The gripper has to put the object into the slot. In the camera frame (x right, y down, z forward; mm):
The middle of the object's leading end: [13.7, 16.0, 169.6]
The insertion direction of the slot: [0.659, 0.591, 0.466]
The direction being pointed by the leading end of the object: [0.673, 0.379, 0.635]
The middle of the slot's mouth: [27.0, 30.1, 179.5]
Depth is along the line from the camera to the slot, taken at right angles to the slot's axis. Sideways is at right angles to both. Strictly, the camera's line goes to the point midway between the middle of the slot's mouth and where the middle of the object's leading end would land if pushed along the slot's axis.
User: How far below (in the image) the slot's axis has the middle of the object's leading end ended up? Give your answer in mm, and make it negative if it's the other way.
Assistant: -1.7
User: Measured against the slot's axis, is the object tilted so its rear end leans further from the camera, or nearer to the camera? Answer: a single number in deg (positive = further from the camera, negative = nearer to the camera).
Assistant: -12.1
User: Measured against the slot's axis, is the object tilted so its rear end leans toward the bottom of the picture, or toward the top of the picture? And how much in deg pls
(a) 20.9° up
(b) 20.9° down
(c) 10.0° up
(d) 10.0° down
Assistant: d
